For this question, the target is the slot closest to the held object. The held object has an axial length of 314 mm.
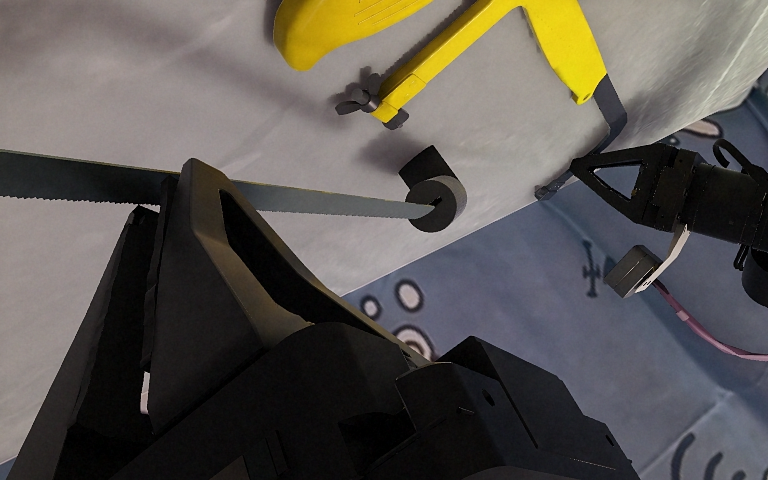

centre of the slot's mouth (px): (430, 206)
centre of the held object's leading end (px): (427, 213)
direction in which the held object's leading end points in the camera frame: [0.35, -0.01, 0.94]

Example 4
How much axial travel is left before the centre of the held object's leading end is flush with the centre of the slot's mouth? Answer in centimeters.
Hard to tell when looking along the axis: about 2.40 to 6.40 cm. A look from the side would settle it.
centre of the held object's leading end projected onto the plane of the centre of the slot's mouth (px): (435, 207)

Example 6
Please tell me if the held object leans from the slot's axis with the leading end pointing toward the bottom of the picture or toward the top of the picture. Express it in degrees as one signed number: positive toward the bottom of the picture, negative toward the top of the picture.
7

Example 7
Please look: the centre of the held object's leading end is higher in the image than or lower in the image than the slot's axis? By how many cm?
0.06 cm lower

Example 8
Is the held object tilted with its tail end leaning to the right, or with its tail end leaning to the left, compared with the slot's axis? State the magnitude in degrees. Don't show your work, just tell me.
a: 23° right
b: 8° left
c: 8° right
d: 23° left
b

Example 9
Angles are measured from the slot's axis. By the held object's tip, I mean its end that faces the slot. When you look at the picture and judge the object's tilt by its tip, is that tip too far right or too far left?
The tip is too far right.
